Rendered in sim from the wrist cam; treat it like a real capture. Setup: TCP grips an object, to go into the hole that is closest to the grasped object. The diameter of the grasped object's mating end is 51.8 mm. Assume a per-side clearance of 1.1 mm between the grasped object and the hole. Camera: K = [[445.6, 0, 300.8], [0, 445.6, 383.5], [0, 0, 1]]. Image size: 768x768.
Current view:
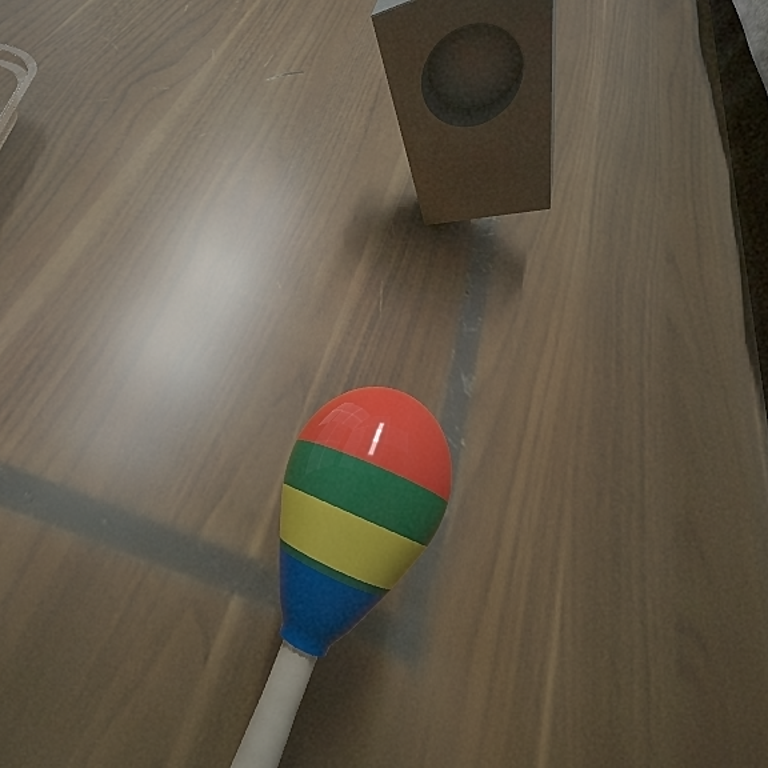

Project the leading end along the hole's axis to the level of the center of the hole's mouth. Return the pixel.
(472, 89)
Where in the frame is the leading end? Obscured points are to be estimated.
(399, 393)
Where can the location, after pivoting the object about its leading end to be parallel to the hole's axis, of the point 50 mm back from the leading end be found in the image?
(368, 524)
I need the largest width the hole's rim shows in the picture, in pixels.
111 px
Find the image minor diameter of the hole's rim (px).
94 px
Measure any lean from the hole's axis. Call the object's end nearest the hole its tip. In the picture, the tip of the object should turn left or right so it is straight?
left
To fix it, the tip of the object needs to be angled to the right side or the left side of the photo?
It needs to be angled to the left side.
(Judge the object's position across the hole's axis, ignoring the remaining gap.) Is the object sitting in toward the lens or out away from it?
out
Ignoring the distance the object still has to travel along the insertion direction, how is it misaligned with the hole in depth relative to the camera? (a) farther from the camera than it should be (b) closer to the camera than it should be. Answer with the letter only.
a
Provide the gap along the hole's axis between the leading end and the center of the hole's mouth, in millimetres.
201.3 mm
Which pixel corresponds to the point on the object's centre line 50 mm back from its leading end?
(349, 520)
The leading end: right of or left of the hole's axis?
right
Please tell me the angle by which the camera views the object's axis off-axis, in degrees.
74°
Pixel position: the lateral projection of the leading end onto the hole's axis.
(394, 386)
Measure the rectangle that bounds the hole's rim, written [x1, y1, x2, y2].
[421, 22, 523, 126]
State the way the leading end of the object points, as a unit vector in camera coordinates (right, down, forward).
[0.40, -0.89, 0.21]
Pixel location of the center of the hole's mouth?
(470, 79)
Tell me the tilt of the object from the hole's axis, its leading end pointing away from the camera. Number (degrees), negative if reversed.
-12
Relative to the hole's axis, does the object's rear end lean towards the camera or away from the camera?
away
